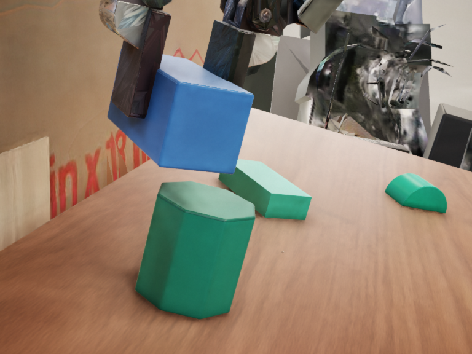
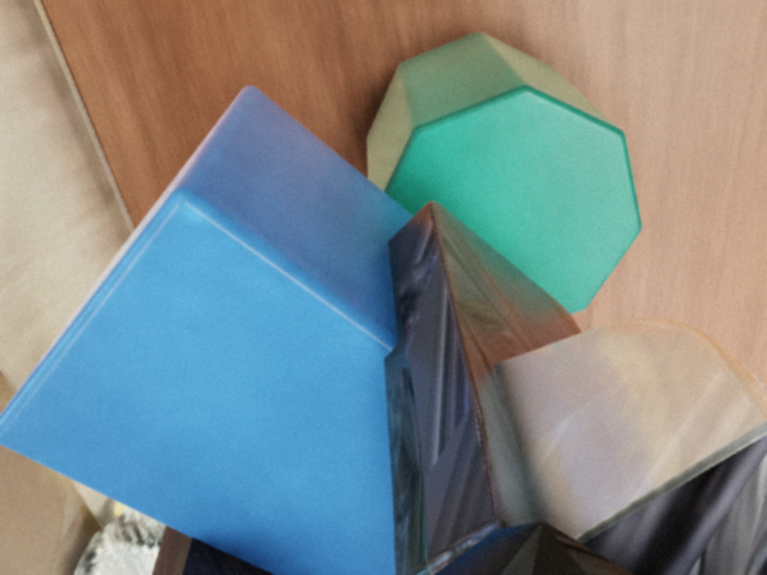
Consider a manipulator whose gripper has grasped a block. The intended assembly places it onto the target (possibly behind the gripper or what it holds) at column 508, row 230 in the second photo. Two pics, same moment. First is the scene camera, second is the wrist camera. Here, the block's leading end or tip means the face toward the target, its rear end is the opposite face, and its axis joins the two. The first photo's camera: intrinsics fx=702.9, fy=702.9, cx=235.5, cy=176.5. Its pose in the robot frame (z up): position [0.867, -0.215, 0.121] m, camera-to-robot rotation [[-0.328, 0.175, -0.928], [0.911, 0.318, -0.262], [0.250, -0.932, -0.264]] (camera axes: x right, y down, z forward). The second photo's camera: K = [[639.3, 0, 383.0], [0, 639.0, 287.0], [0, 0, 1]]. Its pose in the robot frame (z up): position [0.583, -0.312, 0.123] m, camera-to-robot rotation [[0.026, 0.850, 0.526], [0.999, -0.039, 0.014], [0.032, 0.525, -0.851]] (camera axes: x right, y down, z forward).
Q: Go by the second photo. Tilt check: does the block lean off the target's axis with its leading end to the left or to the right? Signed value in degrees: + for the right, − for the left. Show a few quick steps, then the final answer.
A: Leading end at (376, 324)
20 mm back along its center line: (379, 438)
If it were straight, that would be at (380, 439)
The difference has a component of 1.6 px to the left
At about 9.85 px/mm, that's 1.6 / 9.85 = 0.2 mm
Its rear end leans asin(0.2 / 20) = 1° that way, so its leading end points to the right
So: 1
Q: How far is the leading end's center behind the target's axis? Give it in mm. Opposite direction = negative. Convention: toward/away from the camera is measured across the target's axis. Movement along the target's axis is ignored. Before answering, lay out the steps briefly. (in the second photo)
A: The second photo: leading end at (376, 324), target at (508, 230)
The first photo: leading end at (166, 144), target at (207, 199)
Let g be the gap along the axis, d the offset away from the second photo's camera, and s the offset to the right in the second photo
s ≈ -20.2 mm
In the second photo it looks 4.2 mm out along the axis: 0.49 g + 0.85 d + 0.19 s = 4.2
In the first photo it looks 15.7 mm out along the axis: 0.95 g - 0.3 d - 0.03 s = 15.7
Solving: g = 16.0 mm, d = 0.3 mm
So: 0.3
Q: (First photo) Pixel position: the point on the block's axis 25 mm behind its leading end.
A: (181, 79)
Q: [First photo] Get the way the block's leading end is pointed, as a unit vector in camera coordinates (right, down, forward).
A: [-0.24, 0.94, 0.26]
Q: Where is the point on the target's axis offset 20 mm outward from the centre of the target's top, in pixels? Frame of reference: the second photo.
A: (541, 306)
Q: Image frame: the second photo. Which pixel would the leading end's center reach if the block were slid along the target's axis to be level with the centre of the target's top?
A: (373, 262)
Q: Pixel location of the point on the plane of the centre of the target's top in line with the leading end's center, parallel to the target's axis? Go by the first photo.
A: (156, 184)
